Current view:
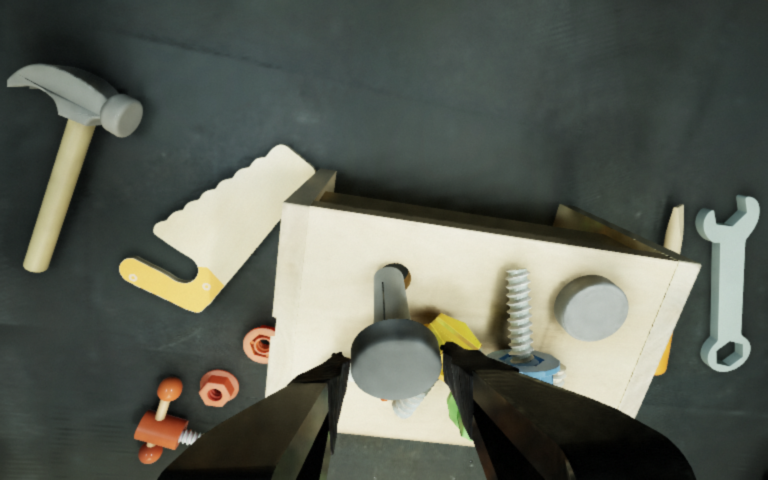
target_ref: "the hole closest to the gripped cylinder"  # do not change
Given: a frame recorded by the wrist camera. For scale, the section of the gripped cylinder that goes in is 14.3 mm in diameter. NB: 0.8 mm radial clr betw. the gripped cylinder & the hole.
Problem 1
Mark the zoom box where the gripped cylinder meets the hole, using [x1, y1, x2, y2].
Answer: [300, 250, 440, 390]
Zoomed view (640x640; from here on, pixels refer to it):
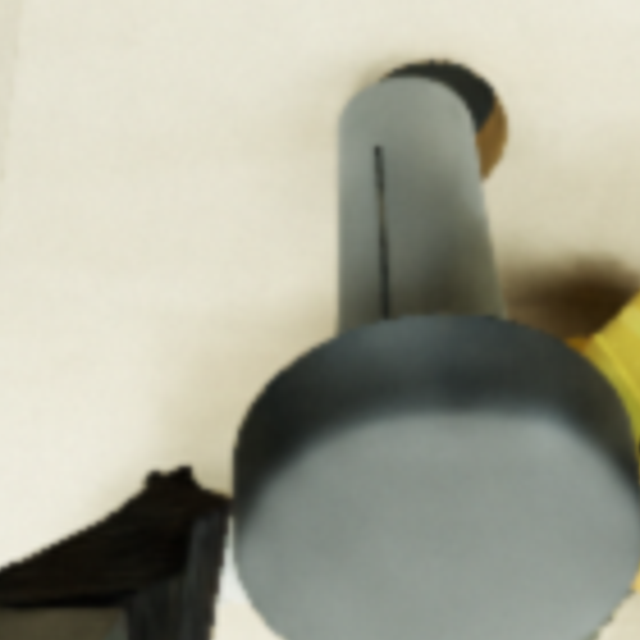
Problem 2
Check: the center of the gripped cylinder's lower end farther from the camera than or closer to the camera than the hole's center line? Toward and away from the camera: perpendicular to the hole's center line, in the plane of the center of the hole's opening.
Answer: closer
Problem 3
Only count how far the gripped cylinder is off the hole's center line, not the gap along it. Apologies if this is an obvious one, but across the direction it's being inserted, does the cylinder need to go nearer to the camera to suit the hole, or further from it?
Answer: further
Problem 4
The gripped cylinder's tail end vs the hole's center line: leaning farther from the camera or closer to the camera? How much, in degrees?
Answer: 13 degrees farther
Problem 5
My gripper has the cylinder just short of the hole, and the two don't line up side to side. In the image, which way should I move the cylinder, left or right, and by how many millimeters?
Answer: Right, 3 mm
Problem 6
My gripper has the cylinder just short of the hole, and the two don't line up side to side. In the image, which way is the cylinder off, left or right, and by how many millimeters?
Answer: Left, 3 mm
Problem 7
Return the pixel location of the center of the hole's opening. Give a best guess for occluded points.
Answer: (431, 131)
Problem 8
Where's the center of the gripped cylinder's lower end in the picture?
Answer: (404, 130)
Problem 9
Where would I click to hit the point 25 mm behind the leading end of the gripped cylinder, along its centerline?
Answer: (418, 294)
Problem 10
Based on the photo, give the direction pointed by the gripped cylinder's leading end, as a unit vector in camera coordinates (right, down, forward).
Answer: [-0.04, -0.52, 0.86]
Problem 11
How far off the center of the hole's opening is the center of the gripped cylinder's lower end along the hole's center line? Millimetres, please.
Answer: 4 mm
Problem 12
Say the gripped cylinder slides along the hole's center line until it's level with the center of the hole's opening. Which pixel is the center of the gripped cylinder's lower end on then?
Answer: (402, 113)
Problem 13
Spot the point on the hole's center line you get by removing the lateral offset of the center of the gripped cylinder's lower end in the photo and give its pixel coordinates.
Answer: (433, 149)
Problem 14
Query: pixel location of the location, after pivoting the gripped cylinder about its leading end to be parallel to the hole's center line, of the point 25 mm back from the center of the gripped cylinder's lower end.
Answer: (417, 241)
